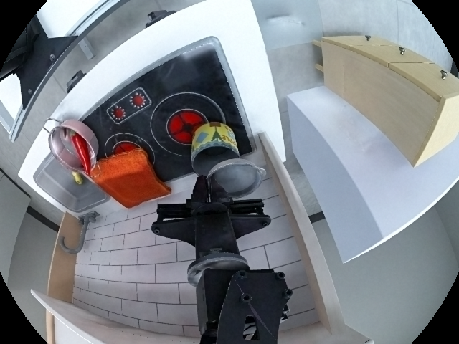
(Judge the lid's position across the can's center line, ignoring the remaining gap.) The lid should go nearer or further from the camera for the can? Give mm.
Further, 5.3 mm.

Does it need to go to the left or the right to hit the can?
left

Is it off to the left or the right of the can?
right

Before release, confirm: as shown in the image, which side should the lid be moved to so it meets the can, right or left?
Left
